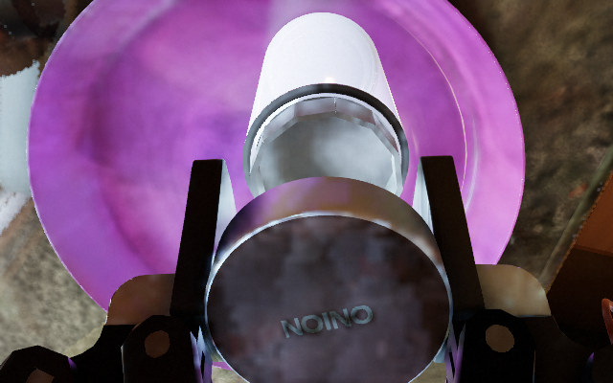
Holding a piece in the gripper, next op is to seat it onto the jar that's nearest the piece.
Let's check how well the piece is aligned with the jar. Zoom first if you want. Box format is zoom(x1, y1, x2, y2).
zoom(180, 13, 550, 383)
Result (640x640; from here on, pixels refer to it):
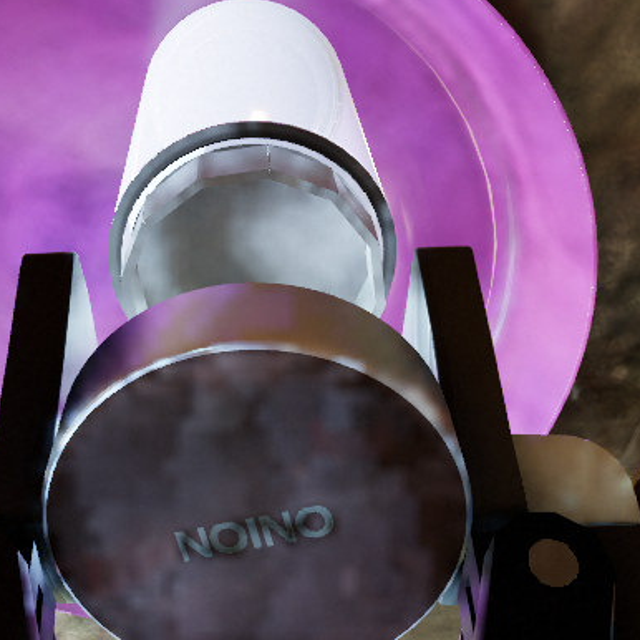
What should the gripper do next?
It's lined up and straight, so guide it straight on.
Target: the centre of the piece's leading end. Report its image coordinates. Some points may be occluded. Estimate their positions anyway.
(254, 455)
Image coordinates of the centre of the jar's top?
(252, 293)
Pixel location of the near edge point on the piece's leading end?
(247, 281)
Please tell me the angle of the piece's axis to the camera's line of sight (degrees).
36°
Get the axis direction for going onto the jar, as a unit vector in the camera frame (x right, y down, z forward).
[0.01, -0.49, 0.87]
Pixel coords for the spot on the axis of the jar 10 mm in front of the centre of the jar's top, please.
(254, 329)
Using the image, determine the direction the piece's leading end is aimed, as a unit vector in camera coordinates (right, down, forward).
[0.03, -0.47, 0.88]
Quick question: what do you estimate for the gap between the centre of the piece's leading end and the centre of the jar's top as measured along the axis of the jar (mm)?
36 mm
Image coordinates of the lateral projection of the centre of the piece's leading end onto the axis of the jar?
(259, 450)
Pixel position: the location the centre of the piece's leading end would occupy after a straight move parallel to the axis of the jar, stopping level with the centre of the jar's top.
(248, 298)
